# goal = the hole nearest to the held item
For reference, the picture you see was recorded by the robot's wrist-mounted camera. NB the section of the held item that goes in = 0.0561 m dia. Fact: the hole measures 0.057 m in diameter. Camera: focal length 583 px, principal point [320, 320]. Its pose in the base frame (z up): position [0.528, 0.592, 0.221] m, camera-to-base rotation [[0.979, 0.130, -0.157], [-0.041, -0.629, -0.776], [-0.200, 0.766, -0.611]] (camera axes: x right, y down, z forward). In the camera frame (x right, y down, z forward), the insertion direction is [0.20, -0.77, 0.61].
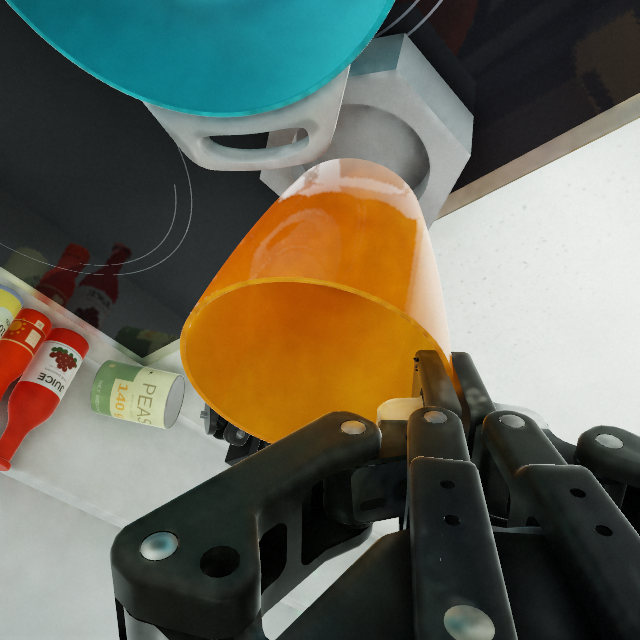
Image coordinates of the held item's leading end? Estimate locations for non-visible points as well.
[353, 217]

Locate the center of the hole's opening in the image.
[358, 168]

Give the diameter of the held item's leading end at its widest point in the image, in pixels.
136 px

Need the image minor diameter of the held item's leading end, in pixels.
111 px

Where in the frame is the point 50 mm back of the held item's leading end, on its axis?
[329, 310]

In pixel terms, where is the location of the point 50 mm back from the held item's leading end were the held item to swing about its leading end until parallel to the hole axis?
[327, 319]

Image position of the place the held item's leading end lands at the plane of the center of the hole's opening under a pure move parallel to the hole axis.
[365, 170]

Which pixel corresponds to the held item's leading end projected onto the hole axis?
[346, 215]

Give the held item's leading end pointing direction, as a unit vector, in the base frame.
[-0.01, -0.09, -1.00]

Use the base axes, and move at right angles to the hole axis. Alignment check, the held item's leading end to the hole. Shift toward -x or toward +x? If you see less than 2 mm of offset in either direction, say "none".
-x

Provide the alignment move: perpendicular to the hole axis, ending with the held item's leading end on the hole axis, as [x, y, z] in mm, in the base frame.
[-2.7, 0.7, 0.0]

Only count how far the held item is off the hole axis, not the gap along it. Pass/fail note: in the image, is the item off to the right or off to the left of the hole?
Off to the right

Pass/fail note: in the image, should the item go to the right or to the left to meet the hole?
To the left

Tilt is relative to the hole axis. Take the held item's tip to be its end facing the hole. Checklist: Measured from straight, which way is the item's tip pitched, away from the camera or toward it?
The tip is pitched 5° away from the camera.

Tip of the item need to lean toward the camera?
Yes

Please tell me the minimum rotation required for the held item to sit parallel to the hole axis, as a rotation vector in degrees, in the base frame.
[5, -1, 0]

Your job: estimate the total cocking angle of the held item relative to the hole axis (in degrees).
5°

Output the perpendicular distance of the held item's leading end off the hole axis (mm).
2.8 mm
